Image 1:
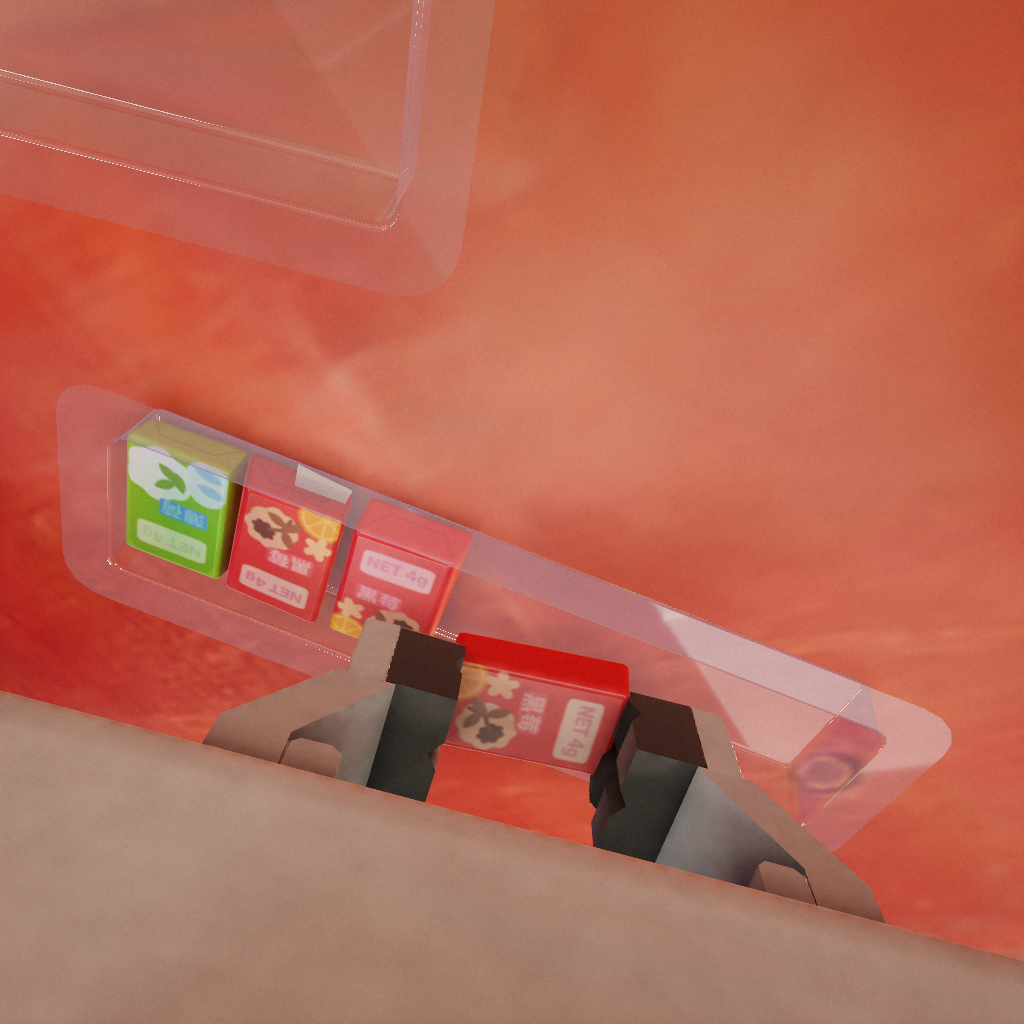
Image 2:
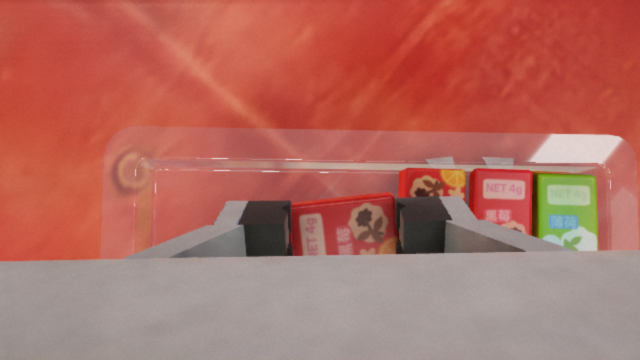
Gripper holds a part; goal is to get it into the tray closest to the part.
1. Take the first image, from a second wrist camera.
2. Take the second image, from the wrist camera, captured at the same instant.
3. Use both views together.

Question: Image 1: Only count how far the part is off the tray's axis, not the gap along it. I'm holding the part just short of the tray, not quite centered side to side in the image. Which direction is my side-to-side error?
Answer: Rightward.
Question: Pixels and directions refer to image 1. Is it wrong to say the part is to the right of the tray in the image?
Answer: No
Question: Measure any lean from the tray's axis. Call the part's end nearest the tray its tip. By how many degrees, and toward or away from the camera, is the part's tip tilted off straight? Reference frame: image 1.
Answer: 11 degrees, away from the camera.
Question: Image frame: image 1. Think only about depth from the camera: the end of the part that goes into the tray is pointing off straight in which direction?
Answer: Away from the camera
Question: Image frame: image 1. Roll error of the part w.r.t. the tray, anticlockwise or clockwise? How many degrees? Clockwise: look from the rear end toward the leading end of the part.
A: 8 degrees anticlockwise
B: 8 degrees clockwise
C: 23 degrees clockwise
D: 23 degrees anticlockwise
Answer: A
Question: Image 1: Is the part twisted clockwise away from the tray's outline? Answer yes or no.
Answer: No
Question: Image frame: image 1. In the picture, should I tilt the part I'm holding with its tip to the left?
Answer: No
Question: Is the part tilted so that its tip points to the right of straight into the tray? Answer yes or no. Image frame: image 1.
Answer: no
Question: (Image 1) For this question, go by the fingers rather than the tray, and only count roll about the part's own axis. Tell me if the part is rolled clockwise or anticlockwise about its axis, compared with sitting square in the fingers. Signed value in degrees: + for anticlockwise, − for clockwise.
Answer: 5
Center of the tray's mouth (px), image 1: [477, 646]
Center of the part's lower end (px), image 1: [533, 687]
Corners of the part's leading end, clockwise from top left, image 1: [458, 627], [631, 662], [603, 744], [440, 711]
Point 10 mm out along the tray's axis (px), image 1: [460, 696]
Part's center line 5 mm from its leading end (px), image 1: [531, 710]
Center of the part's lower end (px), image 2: [343, 230]
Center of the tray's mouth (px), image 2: [379, 218]
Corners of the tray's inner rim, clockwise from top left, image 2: [137, 158], [607, 166], [610, 276], [133, 275]
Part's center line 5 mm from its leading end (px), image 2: [343, 235]
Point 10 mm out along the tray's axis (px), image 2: [386, 219]
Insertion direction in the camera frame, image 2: [-0.06, 0.06, 1.00]
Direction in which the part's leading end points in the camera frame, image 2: [0.03, -0.13, 0.99]
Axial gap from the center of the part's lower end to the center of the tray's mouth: 5.8 mm
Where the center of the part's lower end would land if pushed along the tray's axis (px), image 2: [340, 229]
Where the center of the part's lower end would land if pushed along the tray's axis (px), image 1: [541, 658]
